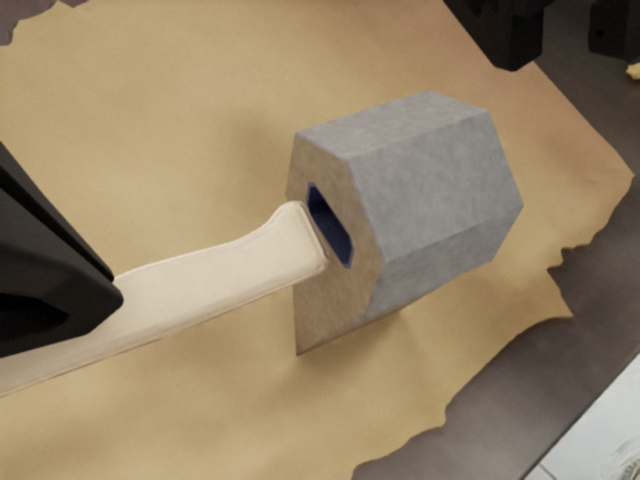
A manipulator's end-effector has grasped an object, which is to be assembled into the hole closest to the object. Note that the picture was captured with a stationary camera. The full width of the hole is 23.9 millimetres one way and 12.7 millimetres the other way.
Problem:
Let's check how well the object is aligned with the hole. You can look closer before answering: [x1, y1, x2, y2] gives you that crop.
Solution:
[70, 70, 440, 440]
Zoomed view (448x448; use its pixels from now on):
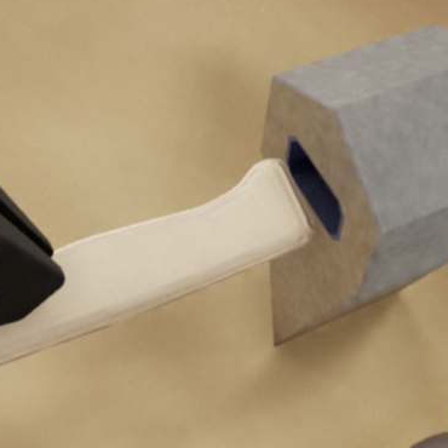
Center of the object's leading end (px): [298, 198]
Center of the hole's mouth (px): [313, 187]
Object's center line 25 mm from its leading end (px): [198, 237]
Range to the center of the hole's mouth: 22.0 cm
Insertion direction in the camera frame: [0.86, -0.33, 0.38]
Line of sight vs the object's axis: 72°
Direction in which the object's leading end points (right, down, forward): [0.89, -0.34, 0.31]
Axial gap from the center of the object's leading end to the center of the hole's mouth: 5 mm
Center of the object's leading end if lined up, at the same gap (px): [293, 195]
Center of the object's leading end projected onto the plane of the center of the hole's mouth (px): [318, 191]

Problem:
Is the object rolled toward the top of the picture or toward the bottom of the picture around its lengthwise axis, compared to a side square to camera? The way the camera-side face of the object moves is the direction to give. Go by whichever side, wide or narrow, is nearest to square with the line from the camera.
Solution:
Up

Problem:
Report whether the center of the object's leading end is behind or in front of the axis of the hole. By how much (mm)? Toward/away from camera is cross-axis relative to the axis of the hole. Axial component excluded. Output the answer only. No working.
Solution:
In front, 2 mm

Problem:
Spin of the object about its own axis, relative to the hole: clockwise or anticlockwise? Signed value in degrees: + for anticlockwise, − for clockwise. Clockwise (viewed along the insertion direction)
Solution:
-17

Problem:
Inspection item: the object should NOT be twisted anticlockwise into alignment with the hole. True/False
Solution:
False

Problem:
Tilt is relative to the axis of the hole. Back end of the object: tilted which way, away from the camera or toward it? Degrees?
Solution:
Away from the camera, 4°

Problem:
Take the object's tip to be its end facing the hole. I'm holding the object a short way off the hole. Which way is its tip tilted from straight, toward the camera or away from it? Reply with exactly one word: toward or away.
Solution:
toward

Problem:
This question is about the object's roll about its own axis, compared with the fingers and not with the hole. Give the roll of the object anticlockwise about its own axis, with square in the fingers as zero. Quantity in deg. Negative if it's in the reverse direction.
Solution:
-15
